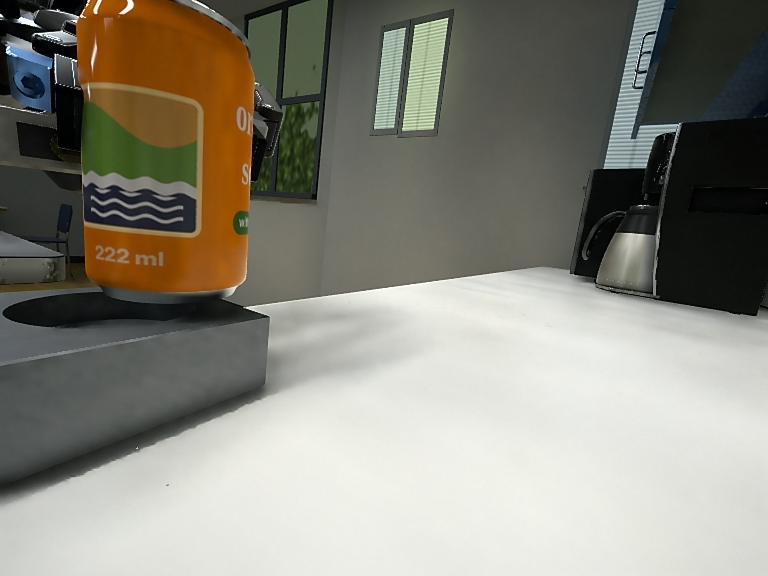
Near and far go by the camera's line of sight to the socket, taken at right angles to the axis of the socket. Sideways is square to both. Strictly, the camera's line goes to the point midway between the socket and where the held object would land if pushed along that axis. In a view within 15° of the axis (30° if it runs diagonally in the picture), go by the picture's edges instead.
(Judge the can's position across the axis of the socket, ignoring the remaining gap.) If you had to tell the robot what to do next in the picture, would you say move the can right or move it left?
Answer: I'd say move it left.

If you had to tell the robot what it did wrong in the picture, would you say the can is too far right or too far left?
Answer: I'd say it's too far right.

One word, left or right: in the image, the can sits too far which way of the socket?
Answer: right

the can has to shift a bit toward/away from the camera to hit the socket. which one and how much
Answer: toward, 2.4 mm
